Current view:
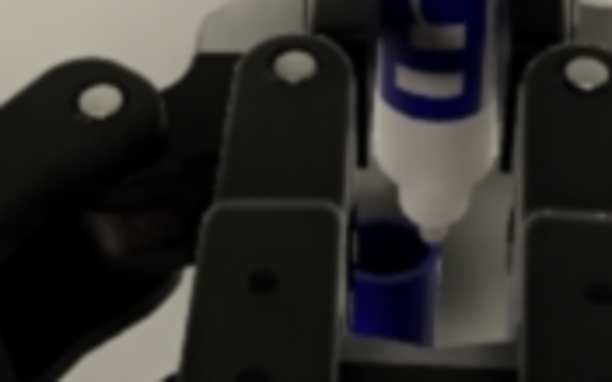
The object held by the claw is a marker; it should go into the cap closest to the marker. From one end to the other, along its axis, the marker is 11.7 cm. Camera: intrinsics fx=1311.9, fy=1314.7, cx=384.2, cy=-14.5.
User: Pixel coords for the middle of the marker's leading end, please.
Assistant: (432, 233)
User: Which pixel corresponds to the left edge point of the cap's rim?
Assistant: (336, 246)
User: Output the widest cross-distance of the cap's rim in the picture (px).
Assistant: 92 px
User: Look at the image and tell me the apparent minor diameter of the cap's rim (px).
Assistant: 53 px
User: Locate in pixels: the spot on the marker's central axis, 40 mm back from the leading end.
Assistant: (439, 37)
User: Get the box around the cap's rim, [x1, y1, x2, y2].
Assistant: [337, 222, 429, 275]
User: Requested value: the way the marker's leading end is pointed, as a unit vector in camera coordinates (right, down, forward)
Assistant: [0.00, 0.78, 0.63]
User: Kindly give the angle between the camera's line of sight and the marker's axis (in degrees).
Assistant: 41 degrees
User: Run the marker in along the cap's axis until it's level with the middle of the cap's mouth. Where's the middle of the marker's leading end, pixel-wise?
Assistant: (431, 274)
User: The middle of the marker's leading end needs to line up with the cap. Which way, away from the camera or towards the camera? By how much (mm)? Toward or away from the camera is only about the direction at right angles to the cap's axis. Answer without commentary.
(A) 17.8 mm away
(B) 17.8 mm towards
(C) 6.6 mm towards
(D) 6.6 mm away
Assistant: D
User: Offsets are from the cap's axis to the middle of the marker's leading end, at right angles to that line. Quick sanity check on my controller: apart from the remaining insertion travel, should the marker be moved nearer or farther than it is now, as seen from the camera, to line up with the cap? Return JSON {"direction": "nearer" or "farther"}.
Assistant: {"direction": "farther"}
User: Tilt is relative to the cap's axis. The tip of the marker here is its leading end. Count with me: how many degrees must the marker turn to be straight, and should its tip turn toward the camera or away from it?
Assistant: 16 degrees, toward the camera.
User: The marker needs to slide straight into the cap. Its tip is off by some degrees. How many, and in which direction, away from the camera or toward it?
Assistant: 16 degrees, away from the camera.
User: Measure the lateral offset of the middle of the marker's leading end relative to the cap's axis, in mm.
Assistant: 10.2 mm
